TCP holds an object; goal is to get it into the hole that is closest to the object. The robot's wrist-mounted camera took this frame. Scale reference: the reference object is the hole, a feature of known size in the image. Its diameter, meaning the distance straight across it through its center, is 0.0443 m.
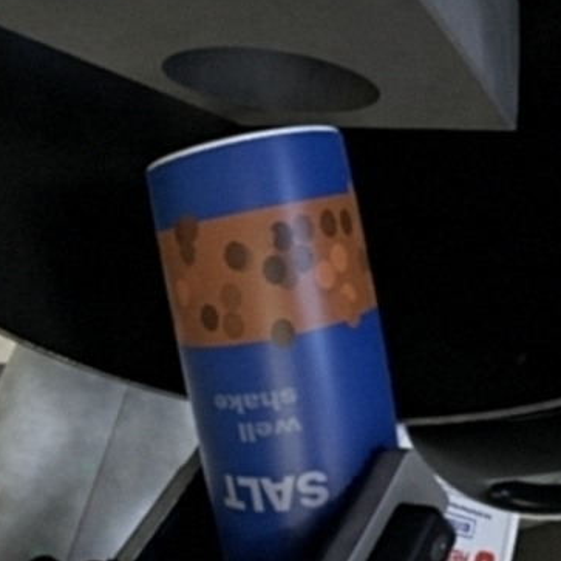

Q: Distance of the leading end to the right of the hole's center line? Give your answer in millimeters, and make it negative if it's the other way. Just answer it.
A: -3.4
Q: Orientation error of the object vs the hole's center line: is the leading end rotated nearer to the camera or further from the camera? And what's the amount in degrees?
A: 0 deg
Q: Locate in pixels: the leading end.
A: (243, 151)
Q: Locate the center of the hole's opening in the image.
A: (270, 84)
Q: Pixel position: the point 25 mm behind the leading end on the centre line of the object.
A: (268, 279)
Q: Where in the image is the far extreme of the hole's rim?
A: (265, 108)
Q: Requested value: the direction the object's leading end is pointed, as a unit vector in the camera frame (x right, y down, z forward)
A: [-0.19, -0.97, 0.14]
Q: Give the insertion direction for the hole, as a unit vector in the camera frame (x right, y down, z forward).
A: [0.15, -0.98, 0.12]
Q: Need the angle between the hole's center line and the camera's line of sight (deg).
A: 75
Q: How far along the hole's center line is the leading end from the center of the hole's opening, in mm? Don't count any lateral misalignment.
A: 14.7 mm
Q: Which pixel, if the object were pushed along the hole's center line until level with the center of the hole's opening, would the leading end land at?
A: (253, 78)
